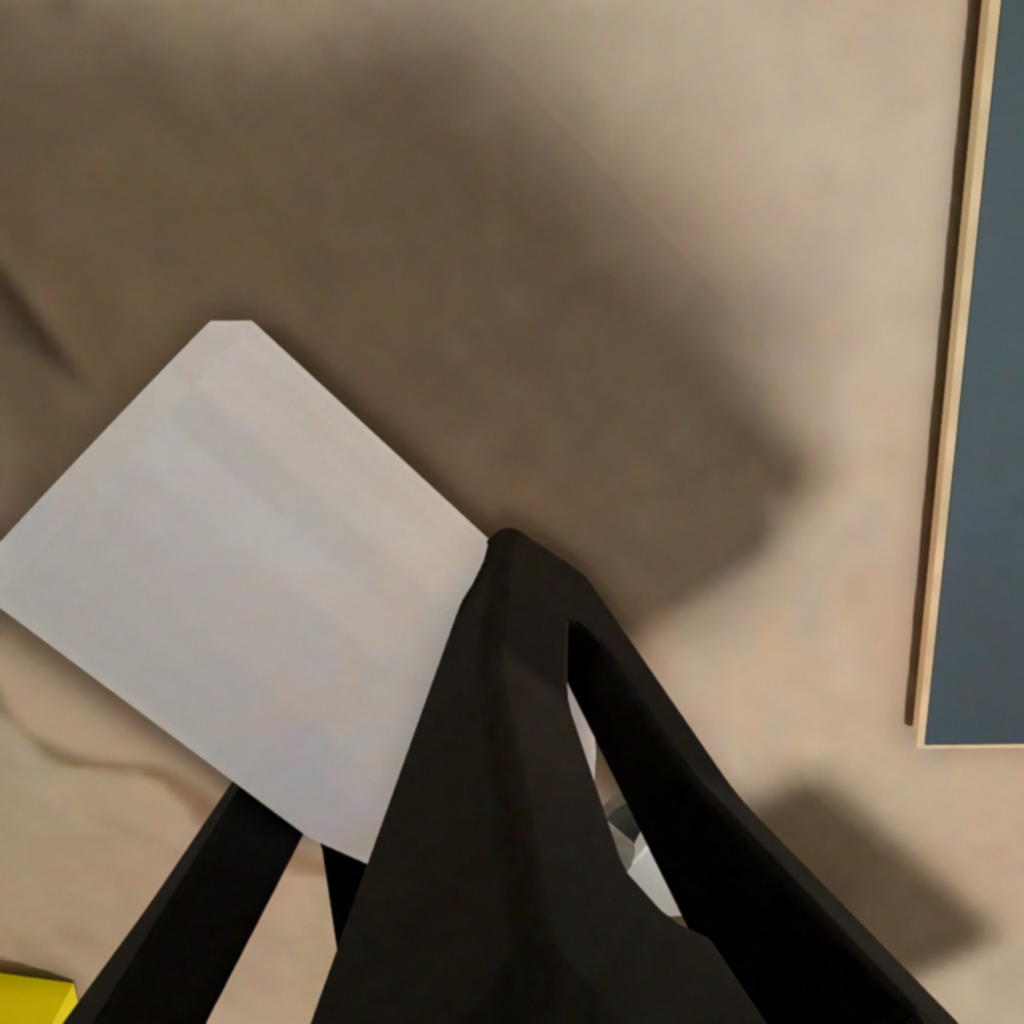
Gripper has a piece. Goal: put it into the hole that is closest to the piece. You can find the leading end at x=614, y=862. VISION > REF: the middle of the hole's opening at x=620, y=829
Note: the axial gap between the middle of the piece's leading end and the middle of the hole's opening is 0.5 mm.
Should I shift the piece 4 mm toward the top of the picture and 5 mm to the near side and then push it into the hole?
Not yet. That move goes the wrong way. Move the piece 4 mm toward the top of the picture and 5 mm to the far side. Then push it straight in.
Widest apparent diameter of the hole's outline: 64 px
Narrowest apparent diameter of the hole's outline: 35 px
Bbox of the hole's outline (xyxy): [596, 802, 644, 857]
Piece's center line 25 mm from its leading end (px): x=479, y=750
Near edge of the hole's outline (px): x=634, y=840
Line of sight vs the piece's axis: 56°
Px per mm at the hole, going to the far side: 4.2
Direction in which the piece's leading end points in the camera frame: [0.69, 0.65, 0.30]
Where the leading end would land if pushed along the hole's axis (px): x=616, y=865
